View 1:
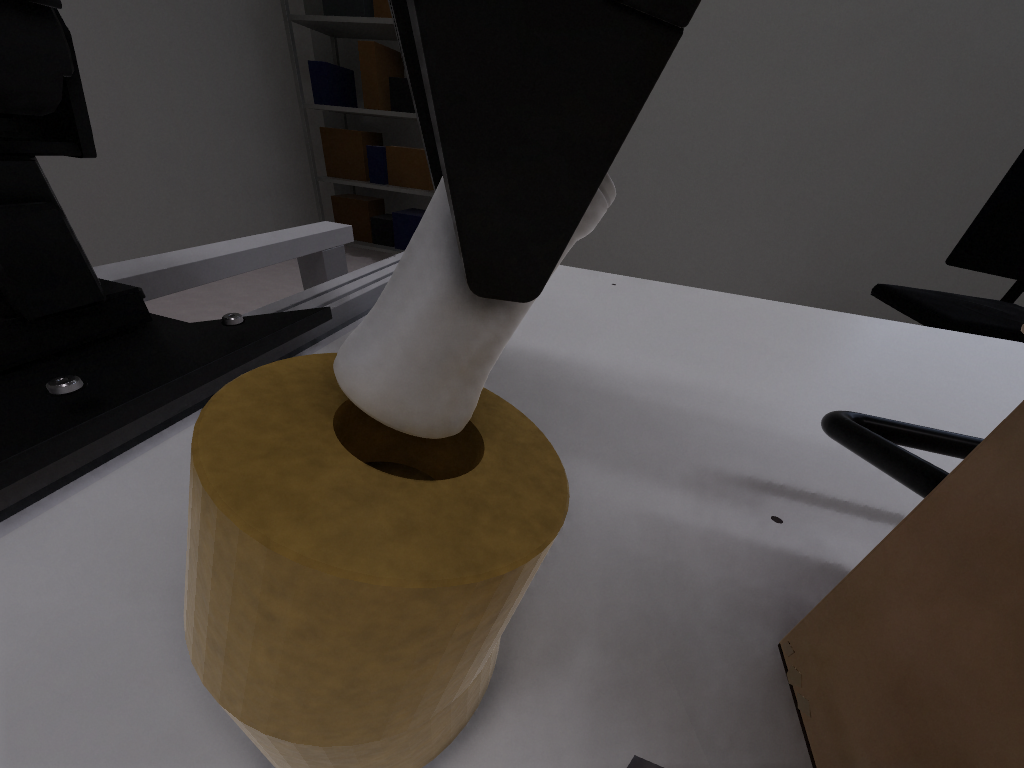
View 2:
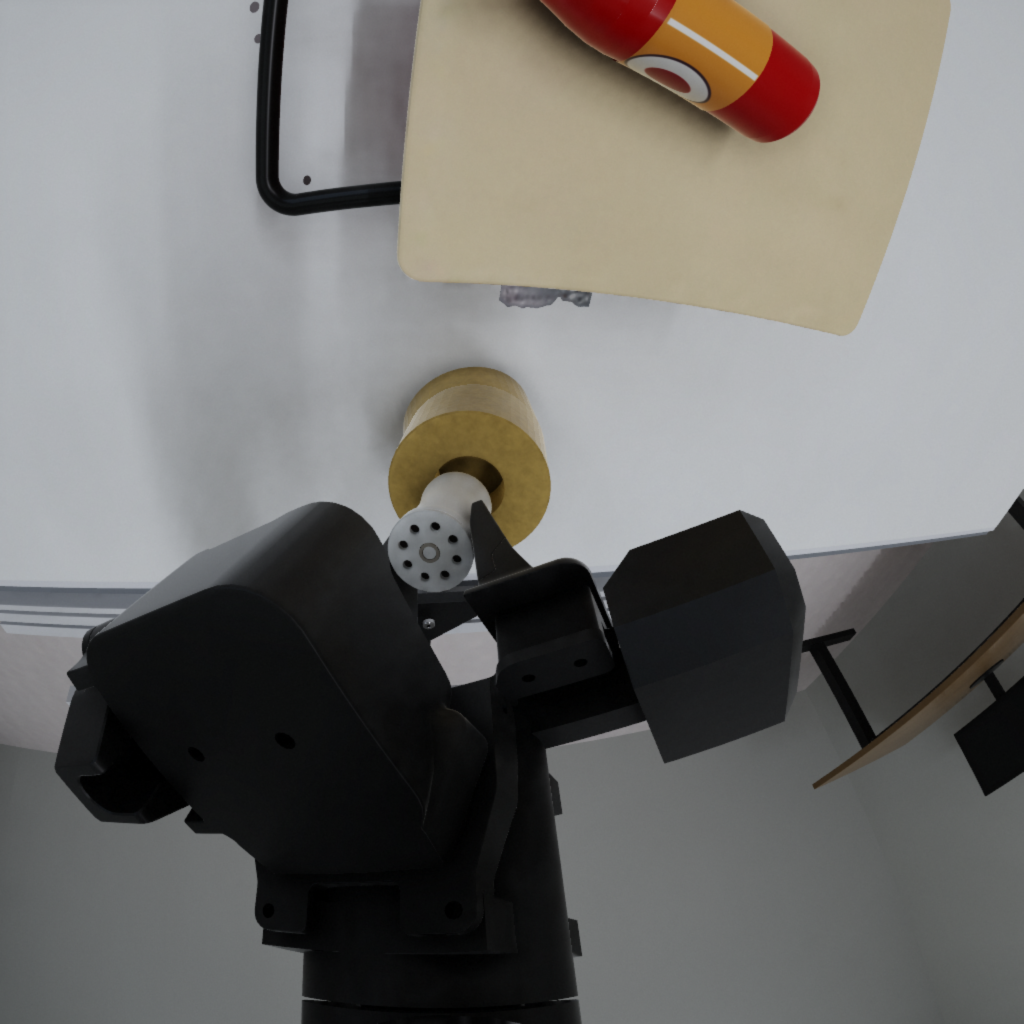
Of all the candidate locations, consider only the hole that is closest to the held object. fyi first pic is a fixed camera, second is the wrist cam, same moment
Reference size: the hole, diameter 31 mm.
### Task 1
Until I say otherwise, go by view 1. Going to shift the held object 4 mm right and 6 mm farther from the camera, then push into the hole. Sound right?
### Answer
No. That move goes the wrong way. Swing the held object's back end 12.5° left, pivoting on its leading end. Shift the held object 4 mm right and 6 mm closer to the camera. Then push it straight in.
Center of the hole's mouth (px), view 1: (414, 429)
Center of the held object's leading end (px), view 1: (402, 394)
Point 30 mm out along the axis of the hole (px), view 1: (456, 292)
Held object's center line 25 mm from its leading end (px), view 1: (460, 296)
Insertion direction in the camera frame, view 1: [-0.35, 0.86, 0.37]
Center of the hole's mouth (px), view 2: (468, 489)
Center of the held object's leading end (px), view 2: (457, 505)
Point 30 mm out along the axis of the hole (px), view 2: (463, 524)
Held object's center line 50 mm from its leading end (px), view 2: (432, 547)
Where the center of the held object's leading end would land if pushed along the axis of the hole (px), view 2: (457, 501)
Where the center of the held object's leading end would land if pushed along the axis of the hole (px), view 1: (398, 409)
